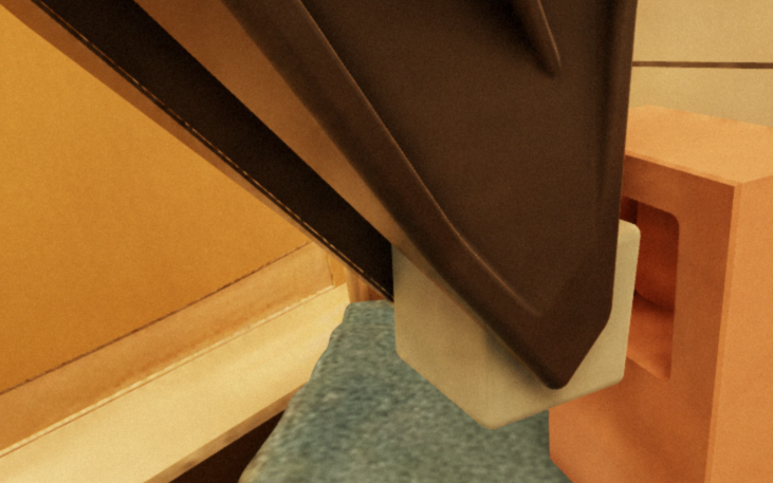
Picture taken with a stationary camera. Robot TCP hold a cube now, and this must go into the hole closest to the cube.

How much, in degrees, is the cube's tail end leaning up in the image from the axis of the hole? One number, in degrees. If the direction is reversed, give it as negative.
1

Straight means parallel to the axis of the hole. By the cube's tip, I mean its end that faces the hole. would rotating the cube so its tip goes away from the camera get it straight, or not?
no

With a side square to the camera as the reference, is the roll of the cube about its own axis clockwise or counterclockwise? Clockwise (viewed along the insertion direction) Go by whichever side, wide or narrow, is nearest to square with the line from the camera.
Clockwise

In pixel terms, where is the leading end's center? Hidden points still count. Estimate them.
x=573, y=279

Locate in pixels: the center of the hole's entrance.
x=612, y=272

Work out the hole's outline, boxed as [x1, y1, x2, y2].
[561, 172, 681, 386]

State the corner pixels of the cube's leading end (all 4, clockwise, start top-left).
x=524, y=185, x=649, y=225, x=627, y=384, x=516, y=319

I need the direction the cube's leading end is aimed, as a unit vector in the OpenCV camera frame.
[0.88, -0.20, 0.42]

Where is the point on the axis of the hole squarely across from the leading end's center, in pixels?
x=573, y=283

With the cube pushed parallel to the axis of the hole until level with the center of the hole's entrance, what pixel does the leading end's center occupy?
x=612, y=268
